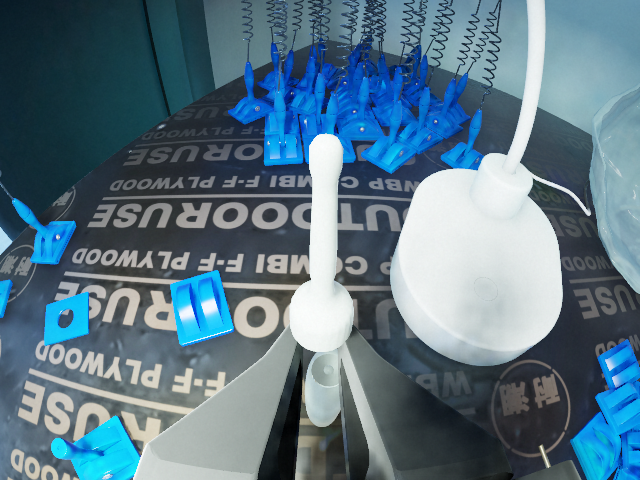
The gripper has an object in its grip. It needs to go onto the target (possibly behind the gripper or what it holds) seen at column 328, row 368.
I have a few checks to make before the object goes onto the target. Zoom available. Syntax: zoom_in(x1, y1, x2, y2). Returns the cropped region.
zoom_in(240, 270, 370, 400)
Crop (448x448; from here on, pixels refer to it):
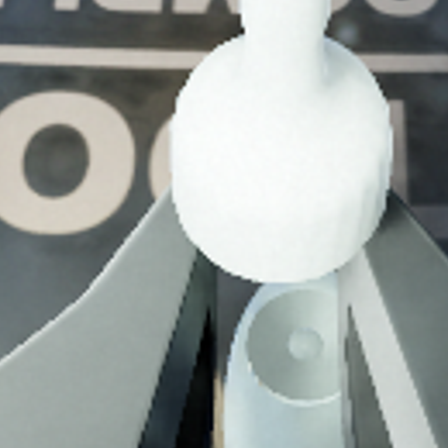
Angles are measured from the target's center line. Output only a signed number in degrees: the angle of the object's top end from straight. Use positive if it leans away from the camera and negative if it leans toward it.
1.7
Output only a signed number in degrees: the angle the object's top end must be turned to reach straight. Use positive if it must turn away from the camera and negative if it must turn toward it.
-1.7
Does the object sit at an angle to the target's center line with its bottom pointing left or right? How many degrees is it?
Right, 1.1°
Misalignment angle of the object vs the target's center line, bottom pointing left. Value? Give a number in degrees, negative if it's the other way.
-1.1
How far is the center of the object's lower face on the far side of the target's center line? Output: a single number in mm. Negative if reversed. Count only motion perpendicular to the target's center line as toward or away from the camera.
3
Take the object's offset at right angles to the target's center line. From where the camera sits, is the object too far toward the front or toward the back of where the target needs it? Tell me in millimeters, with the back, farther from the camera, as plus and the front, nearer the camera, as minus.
+3 mm
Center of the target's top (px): (306, 340)
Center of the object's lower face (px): (280, 185)
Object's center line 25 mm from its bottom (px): (284, 18)
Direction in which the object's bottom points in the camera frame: [-0.01, 0.65, 0.76]
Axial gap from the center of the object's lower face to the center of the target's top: 35 mm
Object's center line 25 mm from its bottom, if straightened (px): (290, 28)
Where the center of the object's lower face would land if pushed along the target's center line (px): (271, 311)
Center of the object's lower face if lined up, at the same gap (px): (327, 223)
